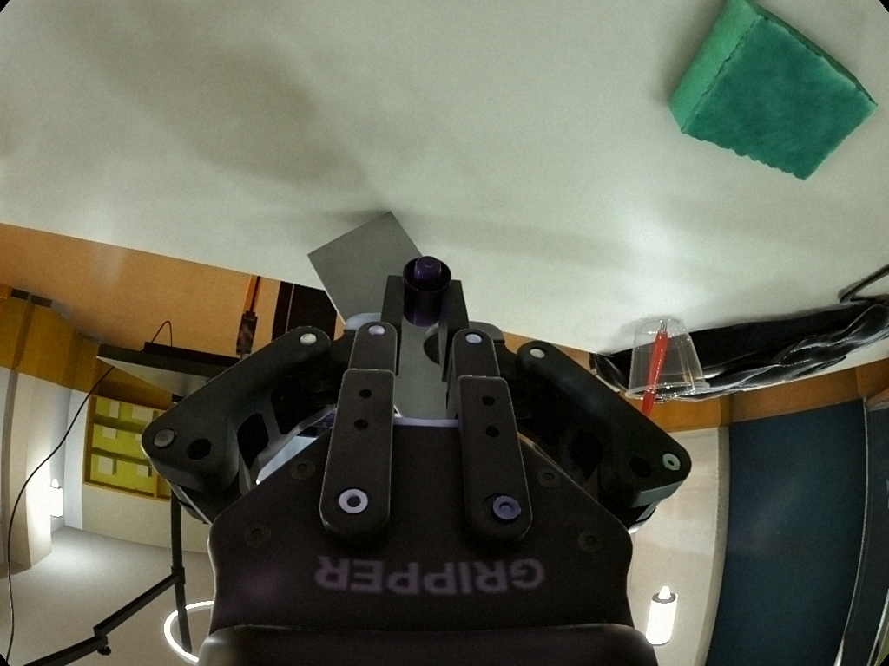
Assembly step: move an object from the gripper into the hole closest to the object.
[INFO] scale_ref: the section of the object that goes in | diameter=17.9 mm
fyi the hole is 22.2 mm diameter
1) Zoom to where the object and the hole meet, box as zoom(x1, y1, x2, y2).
zoom(360, 230, 500, 370)
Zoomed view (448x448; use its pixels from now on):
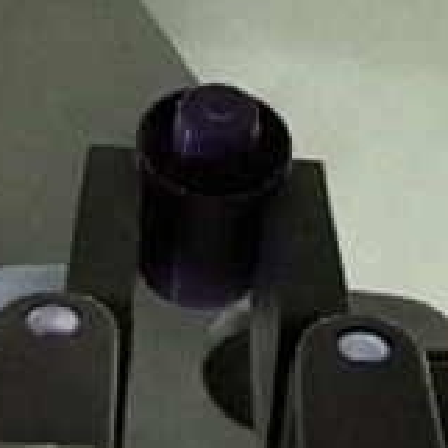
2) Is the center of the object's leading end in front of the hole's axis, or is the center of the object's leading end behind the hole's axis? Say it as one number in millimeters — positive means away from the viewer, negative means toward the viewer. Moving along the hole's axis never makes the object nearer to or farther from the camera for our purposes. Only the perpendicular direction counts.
3
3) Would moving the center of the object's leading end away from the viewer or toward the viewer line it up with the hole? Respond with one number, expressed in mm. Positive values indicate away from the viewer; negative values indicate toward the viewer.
-3
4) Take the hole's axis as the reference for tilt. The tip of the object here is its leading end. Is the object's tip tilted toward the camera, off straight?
Yes.
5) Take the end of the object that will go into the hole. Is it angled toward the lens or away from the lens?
Toward the lens
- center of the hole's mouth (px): [272, 363]
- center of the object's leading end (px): [198, 260]
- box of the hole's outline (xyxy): [200, 295, 343, 432]
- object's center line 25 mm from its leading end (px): [215, 133]
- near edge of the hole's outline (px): [258, 431]
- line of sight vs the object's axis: 37°
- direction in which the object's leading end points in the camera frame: [-0.13, 0.55, 0.83]
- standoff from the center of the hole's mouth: 31 mm
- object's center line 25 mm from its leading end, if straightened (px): [205, 185]
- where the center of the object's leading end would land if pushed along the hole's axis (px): [192, 328]
